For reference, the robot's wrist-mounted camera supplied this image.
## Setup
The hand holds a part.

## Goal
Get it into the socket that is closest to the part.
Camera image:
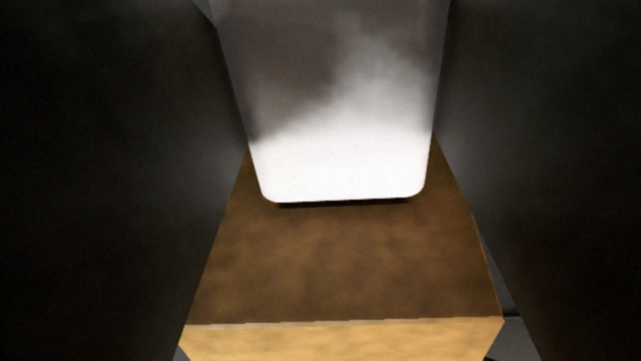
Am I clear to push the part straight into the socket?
No. Move the part 3 mm away from the camera. Then push it straight in.
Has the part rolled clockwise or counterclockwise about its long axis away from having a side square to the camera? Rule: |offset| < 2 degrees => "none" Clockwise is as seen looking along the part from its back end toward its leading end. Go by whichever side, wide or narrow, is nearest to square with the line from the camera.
none
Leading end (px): (341,165)
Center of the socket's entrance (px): (341,169)
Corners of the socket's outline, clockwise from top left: (267,141), (413,134), (427,202), (259,209)
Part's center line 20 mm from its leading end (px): (336,97)
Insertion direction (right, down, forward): [0.06, 0.67, 0.74]
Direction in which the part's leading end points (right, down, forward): [0.08, 0.67, 0.74]
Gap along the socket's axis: 4 mm
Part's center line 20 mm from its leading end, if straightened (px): (338,97)
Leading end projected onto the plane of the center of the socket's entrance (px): (341,177)
